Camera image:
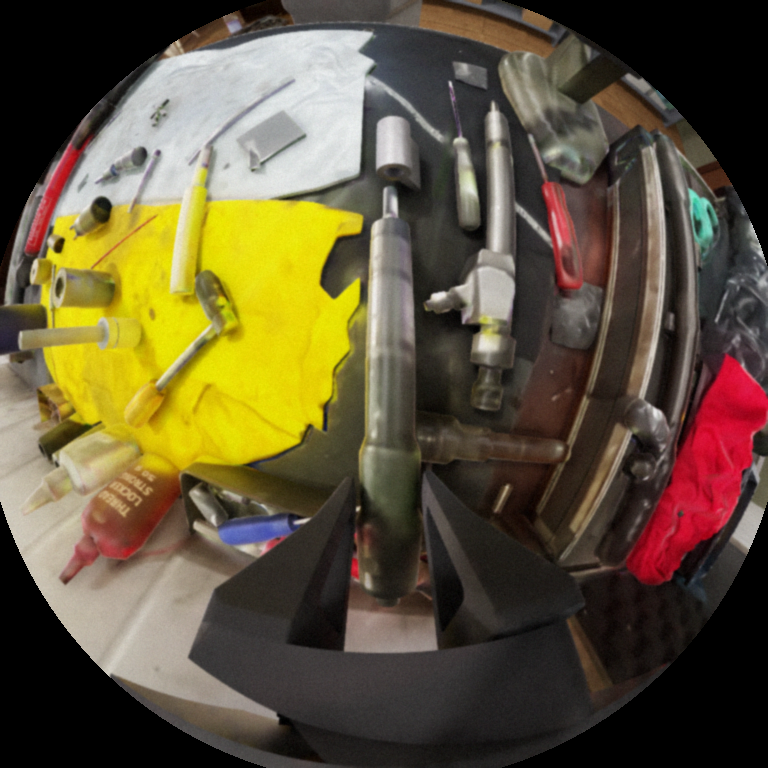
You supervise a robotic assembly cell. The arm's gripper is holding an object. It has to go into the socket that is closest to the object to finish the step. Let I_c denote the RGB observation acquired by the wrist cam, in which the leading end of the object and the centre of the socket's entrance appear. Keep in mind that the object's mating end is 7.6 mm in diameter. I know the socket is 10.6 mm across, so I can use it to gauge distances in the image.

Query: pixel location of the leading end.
[390, 189]

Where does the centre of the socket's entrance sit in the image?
[394, 172]

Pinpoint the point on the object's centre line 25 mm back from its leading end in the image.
[390, 223]

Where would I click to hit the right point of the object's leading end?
[397, 189]

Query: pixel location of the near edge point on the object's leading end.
[390, 185]

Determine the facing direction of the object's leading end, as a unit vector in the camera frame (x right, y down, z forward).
[0.00, -1.00, 0.08]

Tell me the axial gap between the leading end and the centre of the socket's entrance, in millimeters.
10 mm

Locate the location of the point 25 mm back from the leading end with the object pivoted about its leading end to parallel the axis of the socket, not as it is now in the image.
[390, 229]

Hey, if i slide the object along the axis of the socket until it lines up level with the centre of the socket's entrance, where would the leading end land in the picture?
[390, 175]

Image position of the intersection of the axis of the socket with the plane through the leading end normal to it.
[394, 187]

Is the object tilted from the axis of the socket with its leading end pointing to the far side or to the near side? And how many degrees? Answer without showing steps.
far side, 16 degrees

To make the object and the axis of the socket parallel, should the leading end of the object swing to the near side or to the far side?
near side

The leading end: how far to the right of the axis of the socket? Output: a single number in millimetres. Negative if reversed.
-2

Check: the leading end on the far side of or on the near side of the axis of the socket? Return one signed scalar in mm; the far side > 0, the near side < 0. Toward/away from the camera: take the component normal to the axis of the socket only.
3

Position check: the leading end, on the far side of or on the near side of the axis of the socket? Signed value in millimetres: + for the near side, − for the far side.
-3

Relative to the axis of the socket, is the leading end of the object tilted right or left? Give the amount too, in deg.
0 degrees
